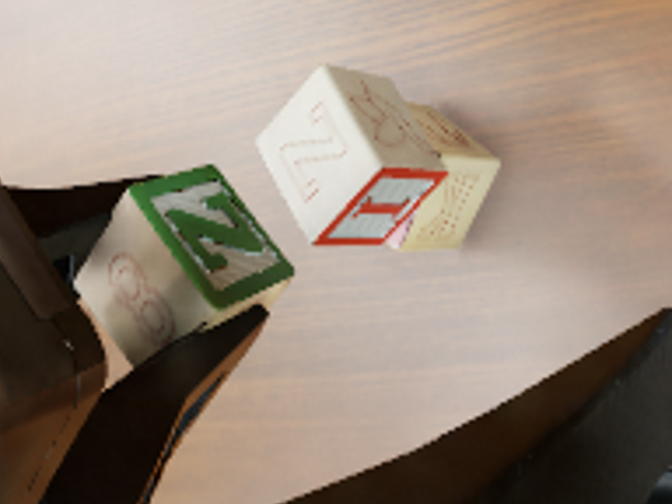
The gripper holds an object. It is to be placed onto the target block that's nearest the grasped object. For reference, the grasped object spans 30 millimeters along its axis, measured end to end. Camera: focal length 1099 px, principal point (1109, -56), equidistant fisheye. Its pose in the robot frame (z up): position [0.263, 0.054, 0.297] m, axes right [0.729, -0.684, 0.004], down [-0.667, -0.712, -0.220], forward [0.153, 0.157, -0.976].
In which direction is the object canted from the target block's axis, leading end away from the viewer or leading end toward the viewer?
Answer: Away
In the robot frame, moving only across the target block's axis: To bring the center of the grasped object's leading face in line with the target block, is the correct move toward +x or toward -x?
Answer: +x
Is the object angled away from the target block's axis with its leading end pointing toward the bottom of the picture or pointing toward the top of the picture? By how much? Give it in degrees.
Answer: Up, 12 deg
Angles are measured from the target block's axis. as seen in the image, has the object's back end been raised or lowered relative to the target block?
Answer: it's been lowered.
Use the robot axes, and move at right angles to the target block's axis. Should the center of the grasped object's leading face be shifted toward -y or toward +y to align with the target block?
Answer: +y
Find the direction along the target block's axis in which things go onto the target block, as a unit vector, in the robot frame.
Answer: [0.00, 0.00, -1.00]
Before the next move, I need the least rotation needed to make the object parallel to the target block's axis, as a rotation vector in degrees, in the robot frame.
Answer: [-14, 3, 0]
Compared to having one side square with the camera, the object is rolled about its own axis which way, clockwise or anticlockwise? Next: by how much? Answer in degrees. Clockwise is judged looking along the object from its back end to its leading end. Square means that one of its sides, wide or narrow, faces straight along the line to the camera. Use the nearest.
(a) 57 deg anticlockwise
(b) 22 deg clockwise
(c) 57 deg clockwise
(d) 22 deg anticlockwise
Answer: d
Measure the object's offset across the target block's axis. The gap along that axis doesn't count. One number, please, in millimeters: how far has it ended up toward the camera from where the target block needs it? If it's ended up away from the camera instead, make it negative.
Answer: -8 mm
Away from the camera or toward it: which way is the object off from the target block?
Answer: away
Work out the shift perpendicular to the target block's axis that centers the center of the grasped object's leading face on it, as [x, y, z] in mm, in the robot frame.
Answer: [21.5, 13.5, 0.0]
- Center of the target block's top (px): (313, 154)
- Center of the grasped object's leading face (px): (224, 260)
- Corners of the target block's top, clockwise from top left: (320, 61), (382, 167), (310, 248), (251, 142)
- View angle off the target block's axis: 41 deg
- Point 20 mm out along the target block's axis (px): (257, 148)
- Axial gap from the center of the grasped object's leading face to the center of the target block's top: 23 mm
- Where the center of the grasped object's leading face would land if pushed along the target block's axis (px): (291, 258)
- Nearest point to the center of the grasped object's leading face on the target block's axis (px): (247, 147)
